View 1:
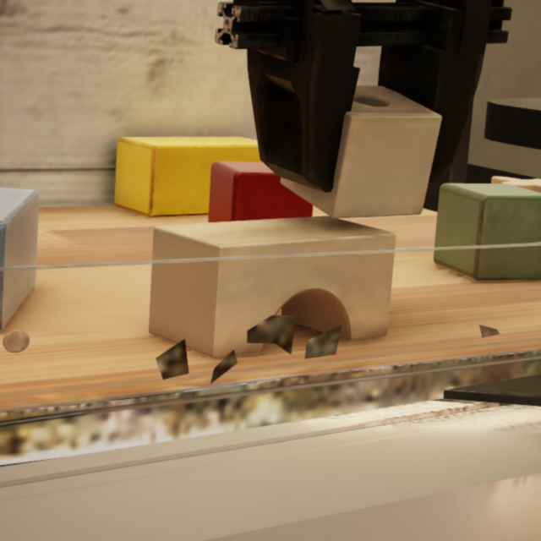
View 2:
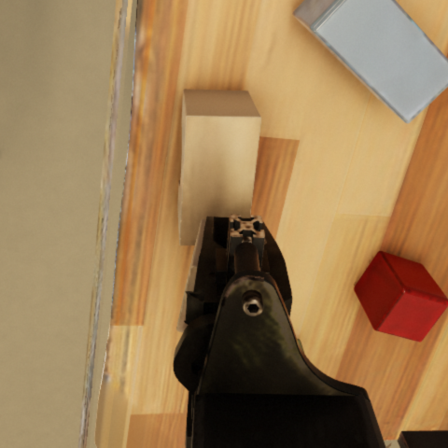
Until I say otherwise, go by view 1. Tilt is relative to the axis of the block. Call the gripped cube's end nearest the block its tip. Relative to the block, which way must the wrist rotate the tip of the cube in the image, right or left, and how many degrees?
Right, 5 degrees
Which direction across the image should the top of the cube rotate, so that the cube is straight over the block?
Left
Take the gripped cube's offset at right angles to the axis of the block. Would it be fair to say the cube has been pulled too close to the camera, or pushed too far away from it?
pushed
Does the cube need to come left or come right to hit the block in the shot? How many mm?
Left, 19 mm
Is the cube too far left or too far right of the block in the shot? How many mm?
Right, 19 mm
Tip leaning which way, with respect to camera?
Away from the camera.
